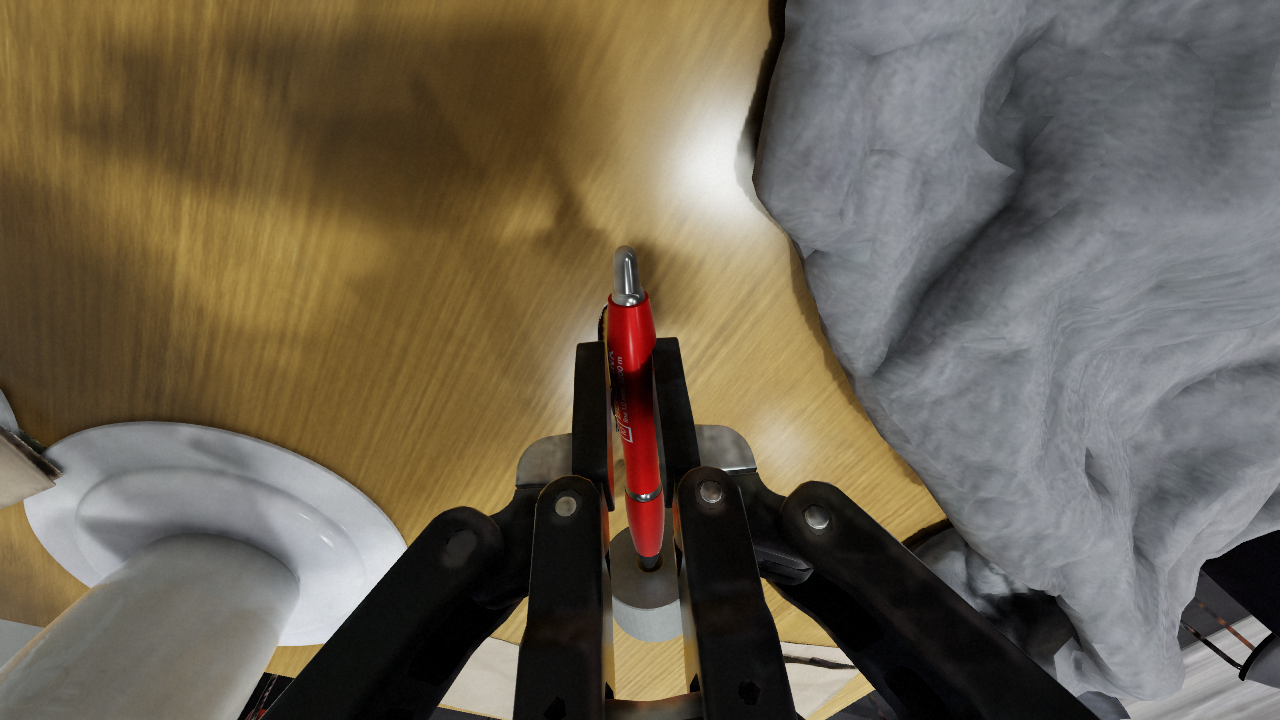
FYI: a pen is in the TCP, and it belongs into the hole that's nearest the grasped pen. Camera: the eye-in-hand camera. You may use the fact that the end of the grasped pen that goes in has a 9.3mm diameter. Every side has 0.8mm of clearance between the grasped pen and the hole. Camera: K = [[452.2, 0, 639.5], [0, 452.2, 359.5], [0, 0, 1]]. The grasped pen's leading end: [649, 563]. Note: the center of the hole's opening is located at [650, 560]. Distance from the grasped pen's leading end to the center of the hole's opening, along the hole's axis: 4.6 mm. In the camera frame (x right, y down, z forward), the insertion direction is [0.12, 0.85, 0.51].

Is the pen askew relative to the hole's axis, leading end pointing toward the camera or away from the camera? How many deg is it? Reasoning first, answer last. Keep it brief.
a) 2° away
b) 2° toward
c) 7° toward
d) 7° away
If it were straight, the pen would be seen about 35° from end-on
It's seen about 28° from end-on
Its back end leans 35 - 28 = 7° toward the camera, so its leading end points away from the camera
So: d

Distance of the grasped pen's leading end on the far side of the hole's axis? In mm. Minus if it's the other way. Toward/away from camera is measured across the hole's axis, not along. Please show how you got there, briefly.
Leading end at [649, 563], hole at [650, 560]
Gap along the axis ≈ 4.6 mm
Pushed straight in, it lands at [650, 570]
Its miss has a component of 10.2 px toward the camera
Scale that way ≈ 2.17 px/mm
Offset = 10.2 / 2.17 = 4.7 mm
So: -4.7

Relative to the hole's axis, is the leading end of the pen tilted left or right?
Left
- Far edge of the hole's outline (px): [648, 549]
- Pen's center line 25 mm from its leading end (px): [646, 529]
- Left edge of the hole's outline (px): [637, 563]
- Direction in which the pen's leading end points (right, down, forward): [0.05, 0.78, 0.62]
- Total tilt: 8°
